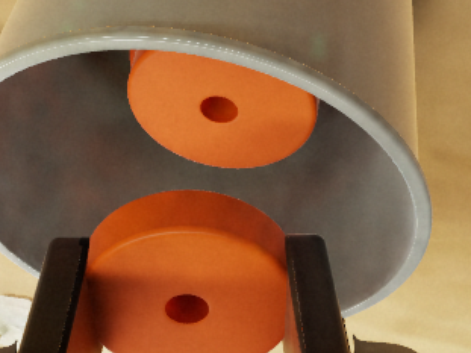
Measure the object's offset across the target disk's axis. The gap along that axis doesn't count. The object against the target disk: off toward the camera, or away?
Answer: away
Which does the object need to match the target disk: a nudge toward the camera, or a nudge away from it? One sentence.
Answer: It needs a nudge toward the camera.
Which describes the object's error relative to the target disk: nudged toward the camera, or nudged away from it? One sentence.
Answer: It's nudged away from the camera.
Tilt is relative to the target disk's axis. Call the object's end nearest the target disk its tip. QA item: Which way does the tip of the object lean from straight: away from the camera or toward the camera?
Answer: The tip leans 14° away from the camera.
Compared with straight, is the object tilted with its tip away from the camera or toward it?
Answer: It's tilted with its tip away from the camera.
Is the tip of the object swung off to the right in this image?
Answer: No.
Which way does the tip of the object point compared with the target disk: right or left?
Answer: Left
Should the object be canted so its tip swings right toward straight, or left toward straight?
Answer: Right
